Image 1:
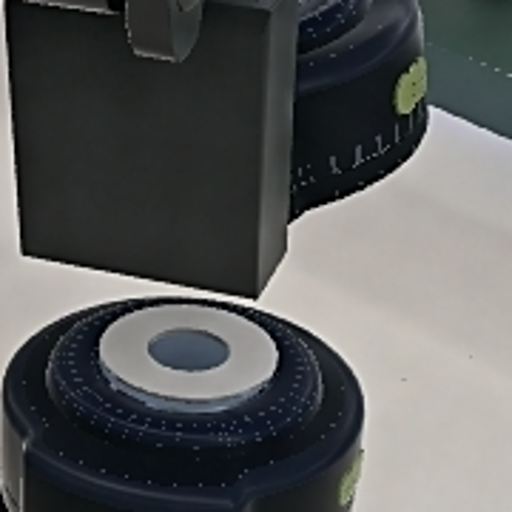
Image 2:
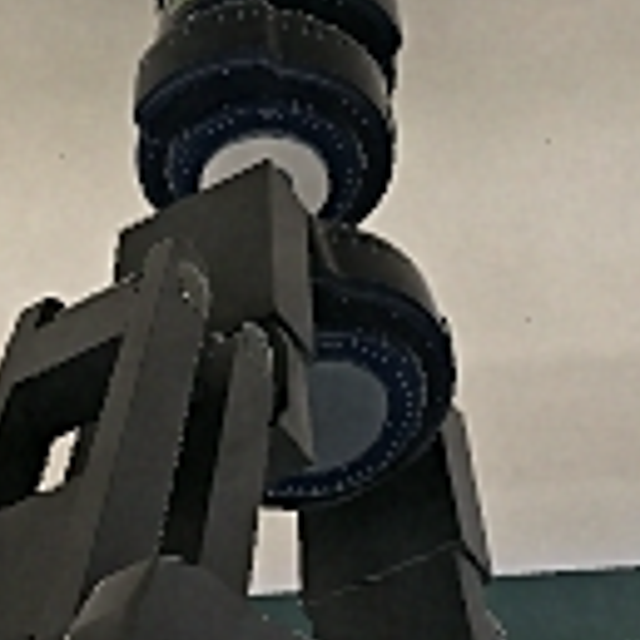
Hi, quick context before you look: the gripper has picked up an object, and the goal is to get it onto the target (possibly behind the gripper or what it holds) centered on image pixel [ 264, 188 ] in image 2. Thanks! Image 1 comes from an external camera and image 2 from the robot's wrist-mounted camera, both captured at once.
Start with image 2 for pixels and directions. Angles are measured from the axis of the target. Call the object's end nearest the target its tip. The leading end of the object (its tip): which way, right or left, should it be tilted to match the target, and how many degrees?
Right, 8°
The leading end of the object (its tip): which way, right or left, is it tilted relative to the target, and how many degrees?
Left, 8°
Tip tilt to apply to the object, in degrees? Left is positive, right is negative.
-8°
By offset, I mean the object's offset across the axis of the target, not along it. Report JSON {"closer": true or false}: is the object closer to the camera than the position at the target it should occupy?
{"closer": false}
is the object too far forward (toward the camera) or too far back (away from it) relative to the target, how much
too far back, 6.3 mm
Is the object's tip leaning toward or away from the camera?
It's leaning away from the camera.
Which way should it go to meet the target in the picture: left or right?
Left
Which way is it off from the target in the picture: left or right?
Right
